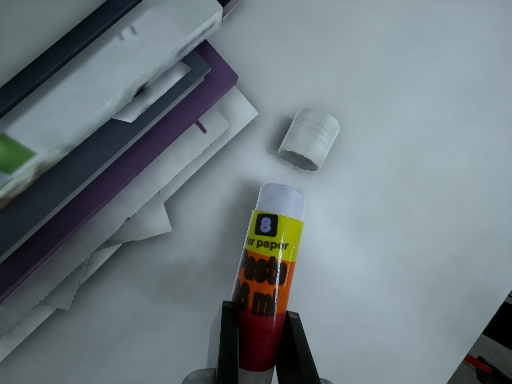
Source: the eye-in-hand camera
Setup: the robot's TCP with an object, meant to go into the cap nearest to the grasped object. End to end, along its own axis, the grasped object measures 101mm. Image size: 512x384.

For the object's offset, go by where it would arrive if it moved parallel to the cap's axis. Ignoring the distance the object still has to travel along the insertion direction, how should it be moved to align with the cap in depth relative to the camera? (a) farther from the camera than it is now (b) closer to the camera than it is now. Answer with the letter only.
a

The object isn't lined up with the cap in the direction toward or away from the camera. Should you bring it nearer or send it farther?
Farther

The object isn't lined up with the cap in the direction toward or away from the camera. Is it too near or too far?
Too near

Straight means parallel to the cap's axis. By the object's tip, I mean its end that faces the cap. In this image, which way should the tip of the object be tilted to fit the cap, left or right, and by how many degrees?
Right, 14 degrees

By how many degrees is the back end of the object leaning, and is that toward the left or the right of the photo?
14°, toward the right.

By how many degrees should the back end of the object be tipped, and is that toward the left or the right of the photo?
14°, toward the left.

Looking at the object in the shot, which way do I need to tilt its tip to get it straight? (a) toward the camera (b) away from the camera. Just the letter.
a
